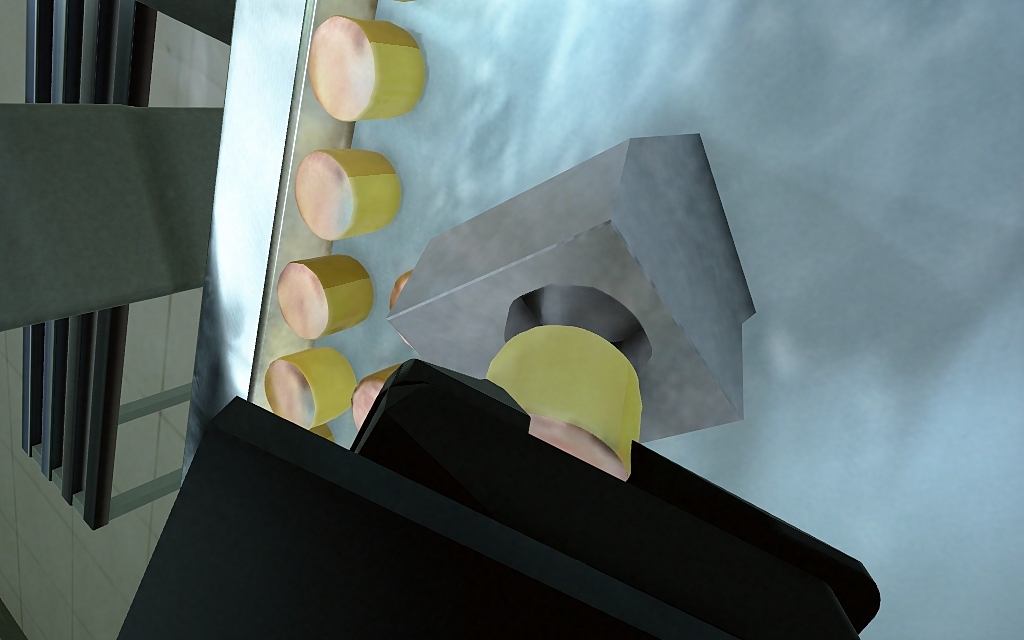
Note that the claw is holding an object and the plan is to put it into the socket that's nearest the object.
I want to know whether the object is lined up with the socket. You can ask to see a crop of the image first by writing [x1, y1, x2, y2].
[440, 210, 710, 480]
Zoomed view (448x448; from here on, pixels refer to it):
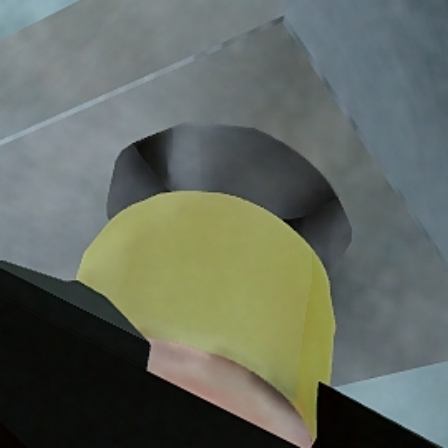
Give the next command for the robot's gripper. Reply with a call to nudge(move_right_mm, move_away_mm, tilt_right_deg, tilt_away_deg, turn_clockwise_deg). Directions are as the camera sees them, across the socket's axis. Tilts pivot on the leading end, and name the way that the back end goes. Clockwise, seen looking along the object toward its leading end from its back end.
nudge(0.1, -0.4, 0, 1, 0)
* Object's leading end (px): (213, 265)
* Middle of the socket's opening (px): (225, 216)
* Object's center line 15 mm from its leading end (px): (195, 337)
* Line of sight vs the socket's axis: 44°
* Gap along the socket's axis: 11 mm
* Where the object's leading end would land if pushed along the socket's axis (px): (224, 217)
